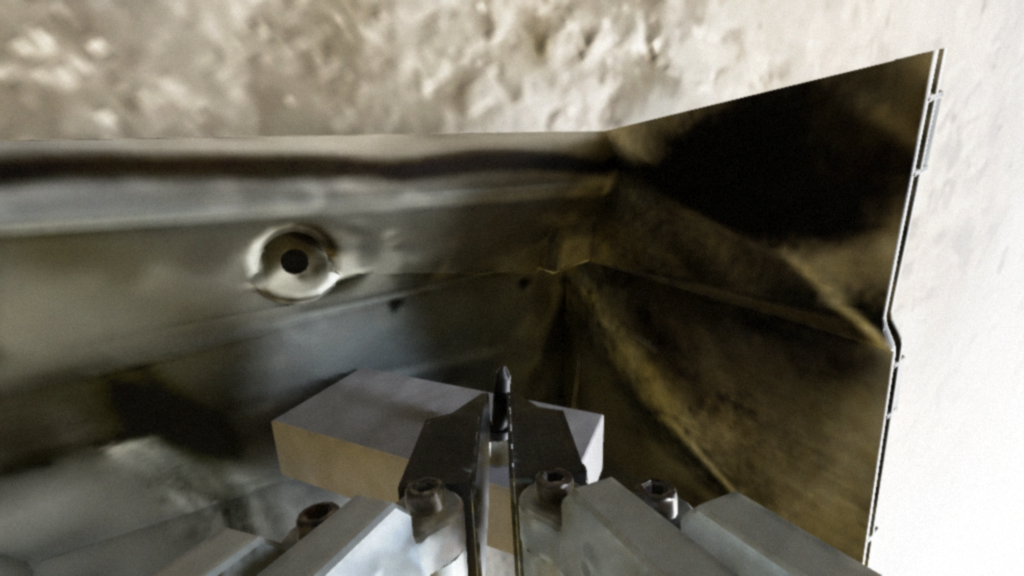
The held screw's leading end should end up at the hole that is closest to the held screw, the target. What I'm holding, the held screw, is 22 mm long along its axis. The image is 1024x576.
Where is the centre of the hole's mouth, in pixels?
(499, 452)
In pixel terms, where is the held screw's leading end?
(498, 434)
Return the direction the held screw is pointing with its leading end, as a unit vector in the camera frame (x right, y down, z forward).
[-0.07, 0.96, 0.28]
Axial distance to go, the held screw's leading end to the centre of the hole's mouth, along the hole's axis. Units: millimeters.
1.2 mm
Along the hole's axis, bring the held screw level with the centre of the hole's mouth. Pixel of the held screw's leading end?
(498, 438)
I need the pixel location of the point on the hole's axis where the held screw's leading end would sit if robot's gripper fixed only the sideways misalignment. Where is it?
(499, 448)
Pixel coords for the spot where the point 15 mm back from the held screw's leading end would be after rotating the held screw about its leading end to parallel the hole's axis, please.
(496, 388)
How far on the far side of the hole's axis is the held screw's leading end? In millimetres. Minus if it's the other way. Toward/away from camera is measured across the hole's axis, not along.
+6.7
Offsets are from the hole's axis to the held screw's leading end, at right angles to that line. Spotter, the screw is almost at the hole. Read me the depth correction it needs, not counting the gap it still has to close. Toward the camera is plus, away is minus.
+6.7 mm
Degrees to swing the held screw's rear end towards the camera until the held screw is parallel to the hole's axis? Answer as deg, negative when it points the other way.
-1
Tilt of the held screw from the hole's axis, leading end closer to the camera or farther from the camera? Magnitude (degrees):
1° farther
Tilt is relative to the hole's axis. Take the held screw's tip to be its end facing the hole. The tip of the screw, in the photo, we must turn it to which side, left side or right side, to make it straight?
right
